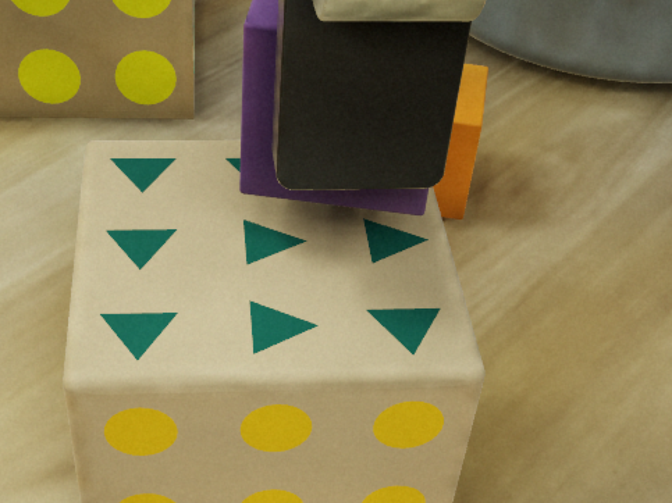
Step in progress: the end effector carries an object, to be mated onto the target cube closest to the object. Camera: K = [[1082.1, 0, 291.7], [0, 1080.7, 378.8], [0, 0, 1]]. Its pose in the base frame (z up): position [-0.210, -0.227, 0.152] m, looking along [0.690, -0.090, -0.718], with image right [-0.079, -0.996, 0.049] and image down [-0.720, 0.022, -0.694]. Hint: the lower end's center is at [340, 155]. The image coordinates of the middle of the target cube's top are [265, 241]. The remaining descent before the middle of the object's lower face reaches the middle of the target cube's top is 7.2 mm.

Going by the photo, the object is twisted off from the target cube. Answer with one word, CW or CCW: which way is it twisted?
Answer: CW
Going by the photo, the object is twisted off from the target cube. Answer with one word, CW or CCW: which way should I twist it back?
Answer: CCW
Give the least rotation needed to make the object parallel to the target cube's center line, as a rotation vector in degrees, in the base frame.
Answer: [0, -1, 0]
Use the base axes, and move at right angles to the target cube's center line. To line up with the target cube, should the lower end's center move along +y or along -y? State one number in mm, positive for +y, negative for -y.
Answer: 11
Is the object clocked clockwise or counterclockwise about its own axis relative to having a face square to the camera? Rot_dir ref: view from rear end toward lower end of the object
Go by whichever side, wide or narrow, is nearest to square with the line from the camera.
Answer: clockwise
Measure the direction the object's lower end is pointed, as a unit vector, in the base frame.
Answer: [-0.01, 0.01, -1.00]
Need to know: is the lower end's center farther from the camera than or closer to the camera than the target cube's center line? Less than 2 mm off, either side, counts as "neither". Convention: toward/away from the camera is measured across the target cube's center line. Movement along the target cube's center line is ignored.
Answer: farther
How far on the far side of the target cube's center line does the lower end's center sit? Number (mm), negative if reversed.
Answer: 12
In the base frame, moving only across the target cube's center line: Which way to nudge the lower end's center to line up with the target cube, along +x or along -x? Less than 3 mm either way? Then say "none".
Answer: -x
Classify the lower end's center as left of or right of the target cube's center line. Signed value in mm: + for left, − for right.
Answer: -10
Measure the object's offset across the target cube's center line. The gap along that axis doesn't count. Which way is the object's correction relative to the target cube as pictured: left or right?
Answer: Left
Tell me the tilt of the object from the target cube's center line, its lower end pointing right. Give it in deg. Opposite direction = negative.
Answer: 0
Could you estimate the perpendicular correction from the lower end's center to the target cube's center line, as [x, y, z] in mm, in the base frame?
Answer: [-10.7, 11.3, 0.0]
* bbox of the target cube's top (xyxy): [61, 135, 488, 381]
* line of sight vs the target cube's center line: 51°
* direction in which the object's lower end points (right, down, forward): [-0.05, 0.70, 0.71]
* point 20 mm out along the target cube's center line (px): [270, 119]
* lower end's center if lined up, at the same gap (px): [267, 200]
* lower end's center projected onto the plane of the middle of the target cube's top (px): [336, 195]
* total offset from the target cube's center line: 16 mm
